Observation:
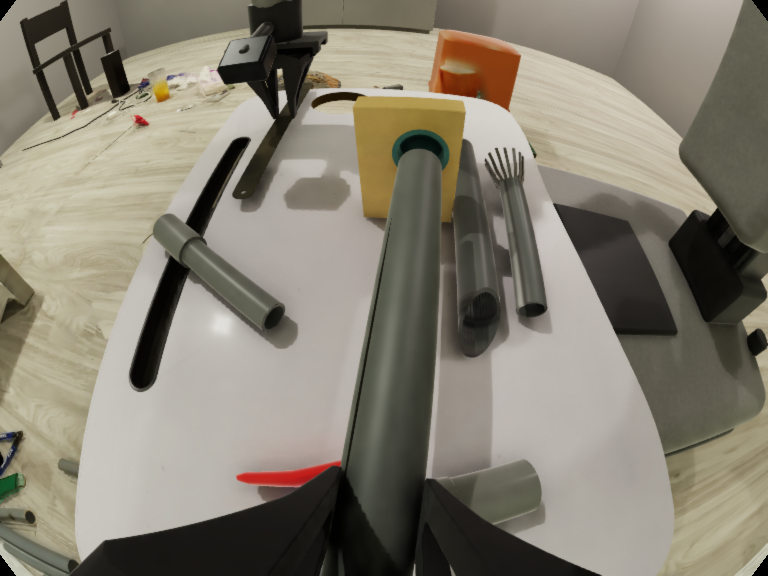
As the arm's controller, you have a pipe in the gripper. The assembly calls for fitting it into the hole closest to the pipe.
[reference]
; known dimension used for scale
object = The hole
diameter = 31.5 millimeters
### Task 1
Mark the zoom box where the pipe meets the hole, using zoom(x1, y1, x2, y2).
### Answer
zoom(300, 120, 510, 330)
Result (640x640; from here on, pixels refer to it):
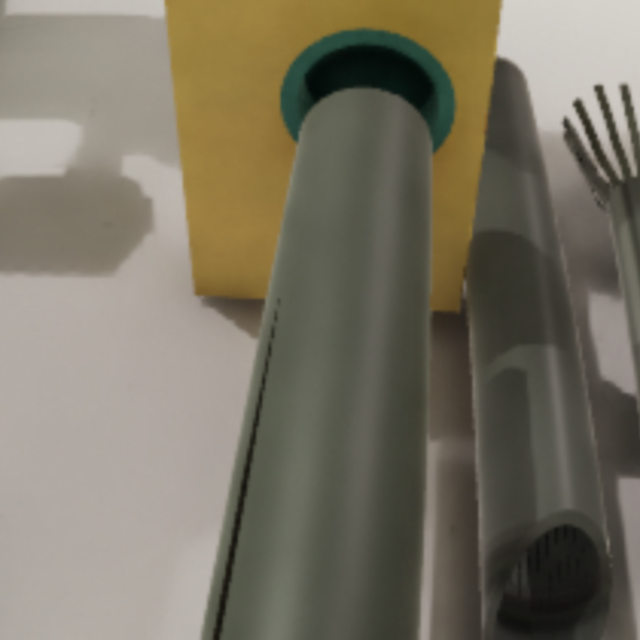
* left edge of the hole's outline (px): (296, 101)
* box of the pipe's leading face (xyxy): [299, 87, 431, 197]
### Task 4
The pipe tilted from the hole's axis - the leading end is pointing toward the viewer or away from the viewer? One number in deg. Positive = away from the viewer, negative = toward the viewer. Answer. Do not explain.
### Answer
1
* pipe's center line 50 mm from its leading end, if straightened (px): (353, 302)
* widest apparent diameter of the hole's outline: 142 px
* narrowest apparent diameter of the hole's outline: 118 px
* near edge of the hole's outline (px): (371, 44)
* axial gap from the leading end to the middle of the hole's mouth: 18.7 mm
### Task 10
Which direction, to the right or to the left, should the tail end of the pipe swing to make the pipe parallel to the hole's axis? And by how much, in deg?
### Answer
right, 1 deg
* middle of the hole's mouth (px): (367, 105)
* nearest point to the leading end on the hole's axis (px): (364, 150)
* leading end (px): (365, 144)
